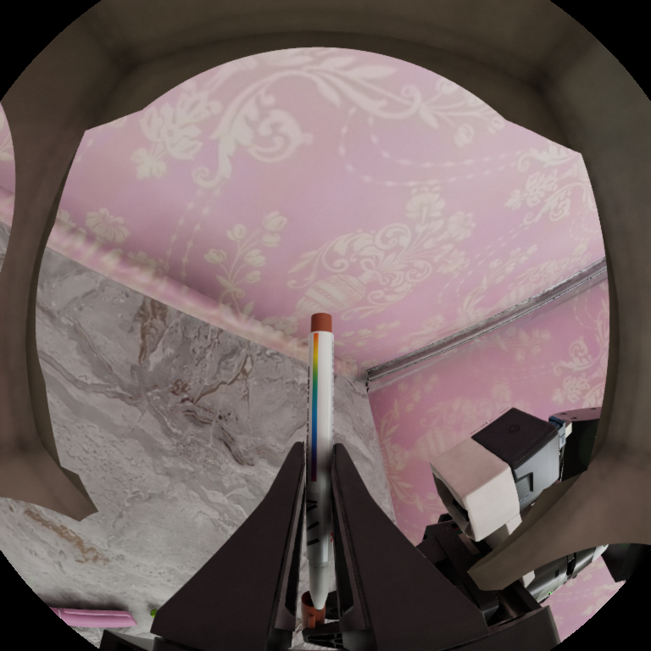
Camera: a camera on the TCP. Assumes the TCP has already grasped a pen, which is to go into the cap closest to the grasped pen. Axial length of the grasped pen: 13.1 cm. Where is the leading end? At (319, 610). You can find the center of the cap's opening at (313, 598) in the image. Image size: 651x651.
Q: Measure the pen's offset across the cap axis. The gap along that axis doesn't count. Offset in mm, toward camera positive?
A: 9 mm
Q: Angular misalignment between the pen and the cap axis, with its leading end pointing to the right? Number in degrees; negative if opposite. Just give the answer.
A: 0
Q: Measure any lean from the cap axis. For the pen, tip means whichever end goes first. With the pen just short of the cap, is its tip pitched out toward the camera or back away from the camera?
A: Out toward the camera
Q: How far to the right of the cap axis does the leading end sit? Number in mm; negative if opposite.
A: 3
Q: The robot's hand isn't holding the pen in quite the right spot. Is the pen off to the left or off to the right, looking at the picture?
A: It's off to the right.
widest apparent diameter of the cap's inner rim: 21 px
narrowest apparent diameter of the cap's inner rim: 15 px
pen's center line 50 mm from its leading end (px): (319, 518)
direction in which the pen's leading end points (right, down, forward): [-0.01, 0.95, -0.31]
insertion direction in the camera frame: [-0.02, 1.00, 0.02]
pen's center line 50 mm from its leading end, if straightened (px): (320, 544)
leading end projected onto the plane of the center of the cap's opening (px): (319, 613)
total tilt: 20°
